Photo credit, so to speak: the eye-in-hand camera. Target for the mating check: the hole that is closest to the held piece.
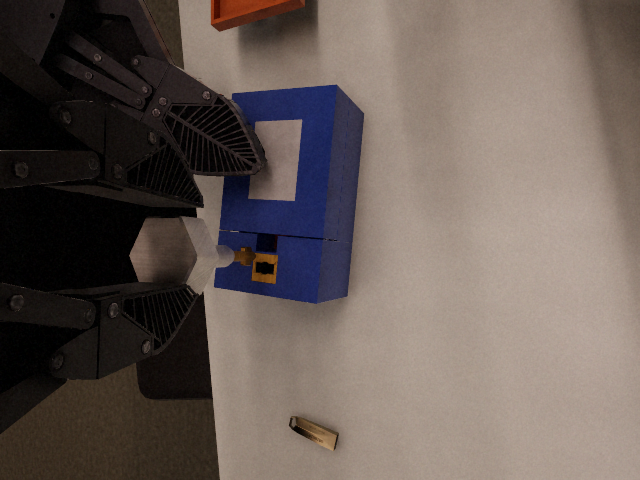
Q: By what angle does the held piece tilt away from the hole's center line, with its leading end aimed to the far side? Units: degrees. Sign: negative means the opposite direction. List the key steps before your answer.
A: If it were straight, the held piece would be seen about 34° from end-on
It's seen about 34° from end-on
Its back end leans 34 - 34 = 0°
Answer: 0

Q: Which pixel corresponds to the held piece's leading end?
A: (254, 256)

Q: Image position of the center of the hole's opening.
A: (264, 268)

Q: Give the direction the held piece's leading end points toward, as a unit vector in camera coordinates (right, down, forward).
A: [0.42, 0.03, 0.91]

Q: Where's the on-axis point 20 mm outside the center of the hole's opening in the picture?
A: (245, 268)

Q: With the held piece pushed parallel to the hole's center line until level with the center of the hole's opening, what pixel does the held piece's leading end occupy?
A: (262, 256)
